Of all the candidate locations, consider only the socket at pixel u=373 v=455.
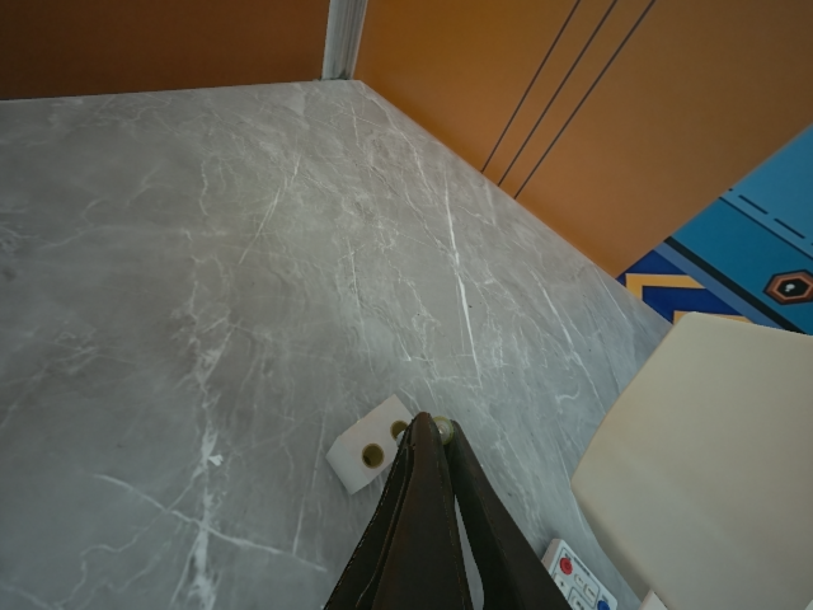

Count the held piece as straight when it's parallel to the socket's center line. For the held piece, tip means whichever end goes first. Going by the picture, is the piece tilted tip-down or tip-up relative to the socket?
tip-up

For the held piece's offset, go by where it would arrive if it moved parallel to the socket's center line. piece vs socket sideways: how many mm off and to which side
8.1 mm, right

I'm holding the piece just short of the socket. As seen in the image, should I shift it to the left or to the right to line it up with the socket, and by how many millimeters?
To the left, 8.1 mm

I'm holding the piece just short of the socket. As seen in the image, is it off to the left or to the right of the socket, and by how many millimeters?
To the right, 8.1 mm
